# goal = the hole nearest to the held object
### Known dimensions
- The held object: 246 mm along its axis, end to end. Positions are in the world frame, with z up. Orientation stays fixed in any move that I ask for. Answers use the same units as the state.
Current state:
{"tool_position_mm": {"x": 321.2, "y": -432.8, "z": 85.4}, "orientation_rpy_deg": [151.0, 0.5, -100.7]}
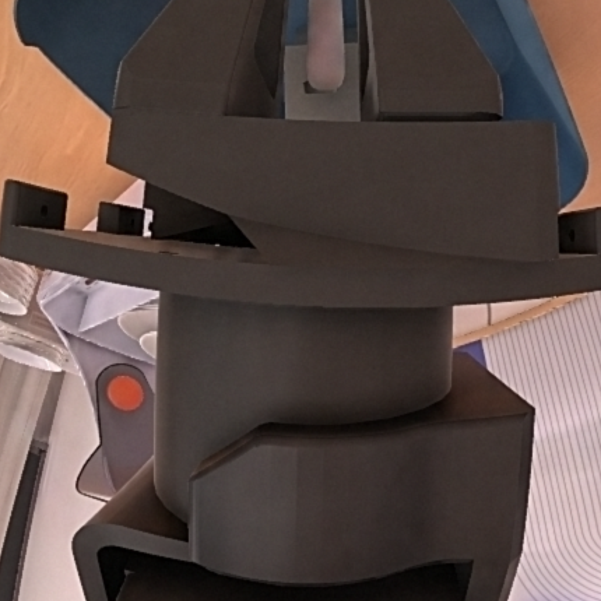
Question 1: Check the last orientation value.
[151.0, 0.5, -100.7]
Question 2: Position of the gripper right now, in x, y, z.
{"x": 321.2, "y": -432.8, "z": 85.4}
